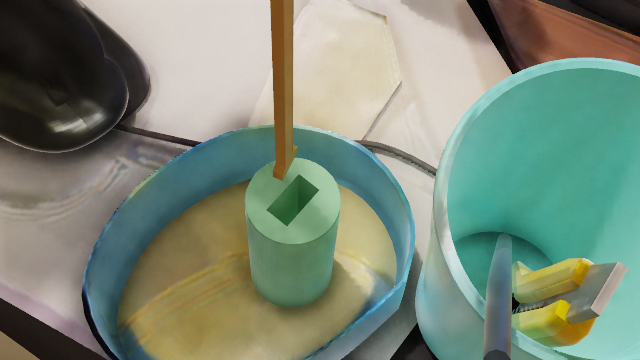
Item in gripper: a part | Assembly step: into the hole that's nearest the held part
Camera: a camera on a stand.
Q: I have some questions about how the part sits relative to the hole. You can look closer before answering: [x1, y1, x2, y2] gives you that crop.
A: [190, 100, 360, 270]
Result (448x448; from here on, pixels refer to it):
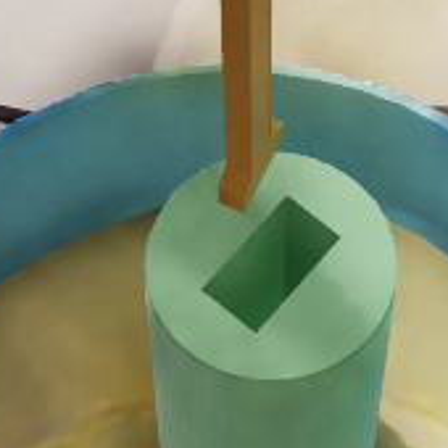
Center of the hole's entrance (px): (271, 263)
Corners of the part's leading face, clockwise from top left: (257, 126), (283, 137), (243, 214), (217, 203)
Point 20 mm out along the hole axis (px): (273, 181)
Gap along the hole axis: 11.4 mm
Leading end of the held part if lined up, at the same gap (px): (272, 217)
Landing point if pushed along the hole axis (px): (250, 216)
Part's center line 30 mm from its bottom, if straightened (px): (251, 26)
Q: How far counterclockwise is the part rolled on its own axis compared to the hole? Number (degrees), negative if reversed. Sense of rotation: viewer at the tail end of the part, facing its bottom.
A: 15
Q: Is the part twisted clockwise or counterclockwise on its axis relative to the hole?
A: Counterclockwise
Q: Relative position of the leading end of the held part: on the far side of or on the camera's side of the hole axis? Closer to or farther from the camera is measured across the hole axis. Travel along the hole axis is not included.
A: Far side
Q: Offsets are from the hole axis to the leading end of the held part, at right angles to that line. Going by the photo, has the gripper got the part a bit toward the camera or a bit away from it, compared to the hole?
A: A bit away from the camera, 5.5 mm.
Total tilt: 1°
